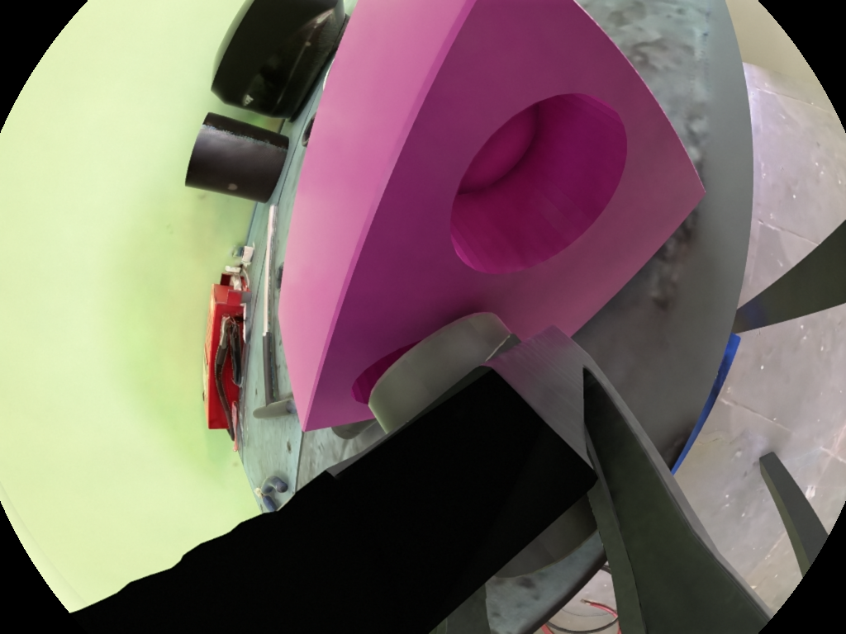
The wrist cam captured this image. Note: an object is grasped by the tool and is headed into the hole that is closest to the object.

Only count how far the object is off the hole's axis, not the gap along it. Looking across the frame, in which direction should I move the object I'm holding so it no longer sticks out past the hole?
To the left.
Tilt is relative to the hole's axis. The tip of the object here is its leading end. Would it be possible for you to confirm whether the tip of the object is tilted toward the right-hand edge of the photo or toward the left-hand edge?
It is tilted toward the left-hand edge.
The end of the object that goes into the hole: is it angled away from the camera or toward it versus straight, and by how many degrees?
Toward the camera, 7°
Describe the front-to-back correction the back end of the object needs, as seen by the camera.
Leaning toward the camera
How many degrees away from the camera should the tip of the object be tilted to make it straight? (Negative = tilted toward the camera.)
7°
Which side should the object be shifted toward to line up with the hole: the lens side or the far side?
the far side
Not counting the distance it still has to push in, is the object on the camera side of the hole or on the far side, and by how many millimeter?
On the camera side, 13.5 mm.
